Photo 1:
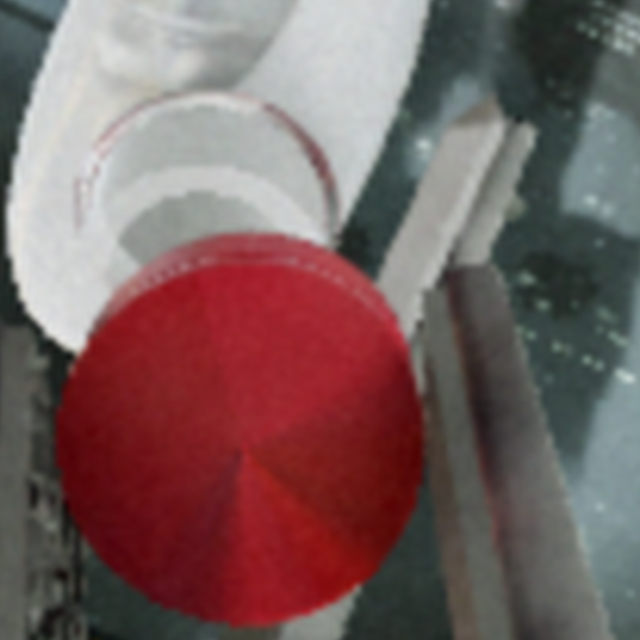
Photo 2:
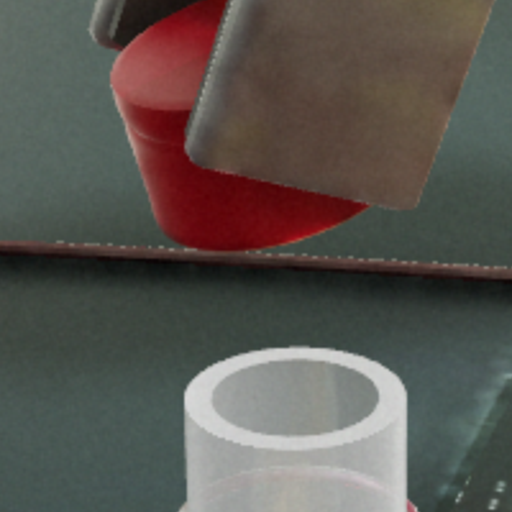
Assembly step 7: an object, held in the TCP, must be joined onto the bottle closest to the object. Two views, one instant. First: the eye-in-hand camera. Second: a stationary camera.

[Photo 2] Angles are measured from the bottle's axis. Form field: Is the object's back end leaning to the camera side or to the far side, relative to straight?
The back end leans 4° to the camera side.

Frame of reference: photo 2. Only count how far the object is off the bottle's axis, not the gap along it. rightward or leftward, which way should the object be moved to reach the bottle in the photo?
rightward

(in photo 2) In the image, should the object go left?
No

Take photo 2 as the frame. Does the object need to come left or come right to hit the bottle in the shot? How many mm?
Right, 0.6 mm

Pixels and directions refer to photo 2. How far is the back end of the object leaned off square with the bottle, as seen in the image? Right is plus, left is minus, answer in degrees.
-16°

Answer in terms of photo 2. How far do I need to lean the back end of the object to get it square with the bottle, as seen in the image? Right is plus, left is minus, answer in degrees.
16°

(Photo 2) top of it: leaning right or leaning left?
left

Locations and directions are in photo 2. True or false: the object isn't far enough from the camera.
False

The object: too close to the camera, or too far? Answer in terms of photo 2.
Too far
